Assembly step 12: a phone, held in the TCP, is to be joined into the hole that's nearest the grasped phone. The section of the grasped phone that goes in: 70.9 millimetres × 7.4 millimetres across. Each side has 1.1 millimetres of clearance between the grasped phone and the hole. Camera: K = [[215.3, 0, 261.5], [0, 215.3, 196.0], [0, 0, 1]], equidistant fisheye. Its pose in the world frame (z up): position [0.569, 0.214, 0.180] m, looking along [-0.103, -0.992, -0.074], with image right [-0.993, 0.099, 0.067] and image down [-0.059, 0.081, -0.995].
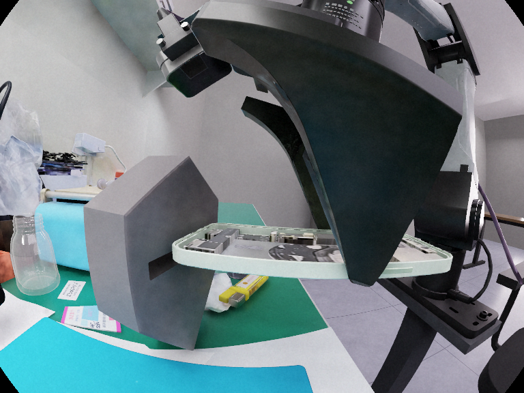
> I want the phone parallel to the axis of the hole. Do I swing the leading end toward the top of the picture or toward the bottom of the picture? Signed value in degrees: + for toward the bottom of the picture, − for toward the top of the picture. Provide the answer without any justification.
-2
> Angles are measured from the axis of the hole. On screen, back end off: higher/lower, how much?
Higher, 2°
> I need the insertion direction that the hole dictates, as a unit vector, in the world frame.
[0.96, -0.29, 0.00]
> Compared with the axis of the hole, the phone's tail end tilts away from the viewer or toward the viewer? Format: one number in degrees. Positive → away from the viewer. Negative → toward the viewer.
4
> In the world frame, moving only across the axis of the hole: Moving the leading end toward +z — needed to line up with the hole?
No
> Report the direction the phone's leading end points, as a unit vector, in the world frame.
[0.98, -0.22, -0.02]
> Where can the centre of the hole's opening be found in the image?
x=186, y=251
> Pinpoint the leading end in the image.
x=194, y=237
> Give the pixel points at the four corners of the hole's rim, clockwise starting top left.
x=148, y=262, x=211, y=232, x=210, y=244, x=149, y=280
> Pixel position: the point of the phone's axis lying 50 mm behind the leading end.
x=276, y=245
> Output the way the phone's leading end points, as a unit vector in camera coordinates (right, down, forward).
[-0.99, -0.06, 0.12]
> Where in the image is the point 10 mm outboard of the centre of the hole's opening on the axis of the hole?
x=200, y=254
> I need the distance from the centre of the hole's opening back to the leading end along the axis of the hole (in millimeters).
4 mm
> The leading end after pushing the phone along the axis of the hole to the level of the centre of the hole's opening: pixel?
x=188, y=236
